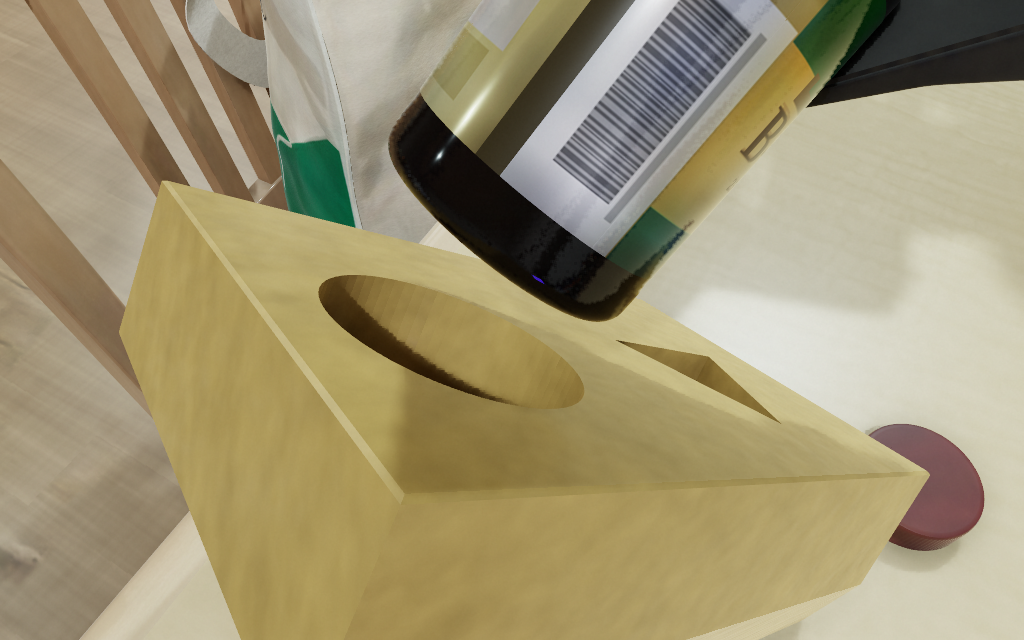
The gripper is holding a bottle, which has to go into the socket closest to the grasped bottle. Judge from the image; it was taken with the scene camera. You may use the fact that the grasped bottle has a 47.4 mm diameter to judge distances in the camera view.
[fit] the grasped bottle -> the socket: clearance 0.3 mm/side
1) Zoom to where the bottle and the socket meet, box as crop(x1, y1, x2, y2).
crop(50, 0, 650, 600)
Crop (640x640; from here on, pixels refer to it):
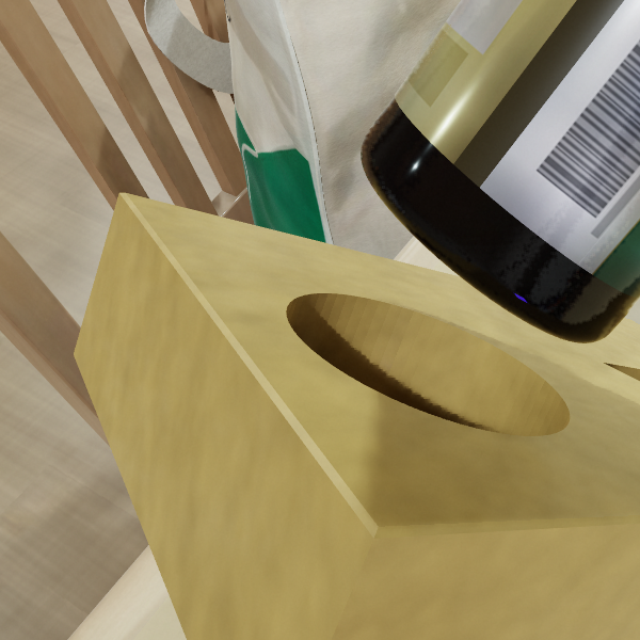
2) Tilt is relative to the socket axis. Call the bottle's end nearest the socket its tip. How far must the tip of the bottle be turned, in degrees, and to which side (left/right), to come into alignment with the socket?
16 degrees, right
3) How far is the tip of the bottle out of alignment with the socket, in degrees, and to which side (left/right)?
16 degrees, left
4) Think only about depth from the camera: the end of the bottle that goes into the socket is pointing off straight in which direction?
Away from the camera
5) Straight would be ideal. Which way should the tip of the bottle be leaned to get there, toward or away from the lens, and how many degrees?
Toward the lens, 4°
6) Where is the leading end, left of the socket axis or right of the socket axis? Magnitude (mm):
Right, 0.1 mm
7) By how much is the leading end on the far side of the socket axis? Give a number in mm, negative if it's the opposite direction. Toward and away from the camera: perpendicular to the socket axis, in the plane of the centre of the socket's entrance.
+0.4
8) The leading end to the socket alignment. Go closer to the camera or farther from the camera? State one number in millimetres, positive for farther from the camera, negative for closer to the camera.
-0.4
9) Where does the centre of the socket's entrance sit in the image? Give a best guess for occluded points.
[433, 357]
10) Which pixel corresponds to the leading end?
[478, 250]
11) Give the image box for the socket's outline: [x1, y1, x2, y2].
[287, 293, 570, 435]
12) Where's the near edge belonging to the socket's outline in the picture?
[412, 407]
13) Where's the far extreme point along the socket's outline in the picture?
[447, 323]
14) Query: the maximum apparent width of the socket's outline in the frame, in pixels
304 px
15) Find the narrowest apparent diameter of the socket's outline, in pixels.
90 px
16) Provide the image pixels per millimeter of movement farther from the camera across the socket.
1.8
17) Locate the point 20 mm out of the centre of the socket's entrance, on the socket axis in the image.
[480, 243]
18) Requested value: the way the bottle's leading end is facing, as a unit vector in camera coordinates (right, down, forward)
[-0.62, 0.73, 0.29]
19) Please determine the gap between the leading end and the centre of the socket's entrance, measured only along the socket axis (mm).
18.8 mm
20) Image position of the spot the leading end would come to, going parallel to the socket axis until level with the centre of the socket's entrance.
[434, 357]
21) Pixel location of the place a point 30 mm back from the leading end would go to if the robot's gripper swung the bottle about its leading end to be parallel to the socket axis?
[557, 61]
